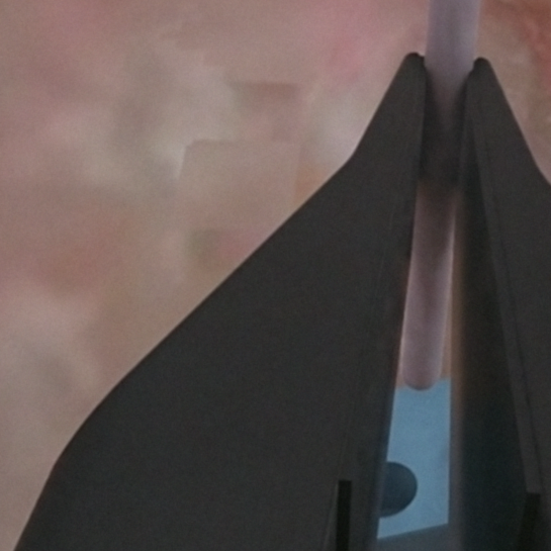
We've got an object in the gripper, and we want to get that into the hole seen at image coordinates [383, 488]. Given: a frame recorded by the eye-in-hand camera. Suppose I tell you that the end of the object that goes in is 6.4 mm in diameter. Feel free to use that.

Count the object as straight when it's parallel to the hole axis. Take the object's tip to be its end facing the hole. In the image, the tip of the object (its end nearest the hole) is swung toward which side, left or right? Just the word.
left
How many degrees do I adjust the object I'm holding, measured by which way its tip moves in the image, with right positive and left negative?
10°
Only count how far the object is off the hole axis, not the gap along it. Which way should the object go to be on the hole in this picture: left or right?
left
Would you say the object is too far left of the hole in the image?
No
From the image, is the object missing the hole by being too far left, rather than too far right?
No
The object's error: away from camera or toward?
Away from the camera.
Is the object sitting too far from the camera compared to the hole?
Yes
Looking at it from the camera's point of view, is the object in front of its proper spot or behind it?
behind
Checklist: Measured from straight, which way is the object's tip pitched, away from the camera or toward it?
The tip is pitched 2° away from the camera.
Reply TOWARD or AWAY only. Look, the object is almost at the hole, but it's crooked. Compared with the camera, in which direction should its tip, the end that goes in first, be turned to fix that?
TOWARD
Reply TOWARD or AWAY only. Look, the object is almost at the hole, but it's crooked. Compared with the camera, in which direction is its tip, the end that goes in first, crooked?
AWAY
